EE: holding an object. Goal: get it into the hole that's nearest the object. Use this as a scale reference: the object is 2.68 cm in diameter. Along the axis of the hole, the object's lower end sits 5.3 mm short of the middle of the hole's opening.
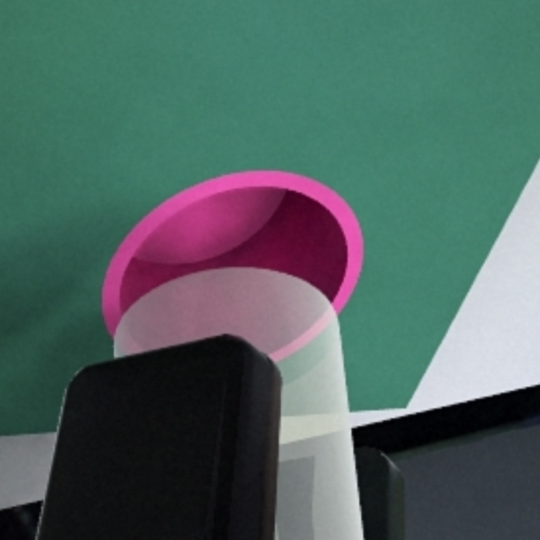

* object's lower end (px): (227,340)
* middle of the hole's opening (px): (237,285)
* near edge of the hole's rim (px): (202,198)
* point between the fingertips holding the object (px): (247,422)
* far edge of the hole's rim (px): (265,356)
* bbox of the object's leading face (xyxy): [113, 266, 337, 400]
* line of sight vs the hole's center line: 45.2°
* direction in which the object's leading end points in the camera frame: [-0.13, -0.83, 0.54]
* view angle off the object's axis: 54.3°
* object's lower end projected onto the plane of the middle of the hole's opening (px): (215,310)
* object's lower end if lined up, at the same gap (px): (250,315)

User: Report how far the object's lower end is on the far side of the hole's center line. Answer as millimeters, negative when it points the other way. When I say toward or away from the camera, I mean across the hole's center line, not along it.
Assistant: +2.5

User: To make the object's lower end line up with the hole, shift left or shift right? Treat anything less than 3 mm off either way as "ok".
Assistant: right

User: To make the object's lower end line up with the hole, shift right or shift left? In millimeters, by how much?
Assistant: 3.6 mm right

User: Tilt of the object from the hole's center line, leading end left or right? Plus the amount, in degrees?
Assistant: 12.2° right

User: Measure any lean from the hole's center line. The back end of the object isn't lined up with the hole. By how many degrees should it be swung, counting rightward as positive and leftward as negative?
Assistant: +12.2°

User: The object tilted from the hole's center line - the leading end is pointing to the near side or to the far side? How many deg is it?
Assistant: 4.9° to the near side

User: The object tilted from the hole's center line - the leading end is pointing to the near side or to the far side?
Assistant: near side
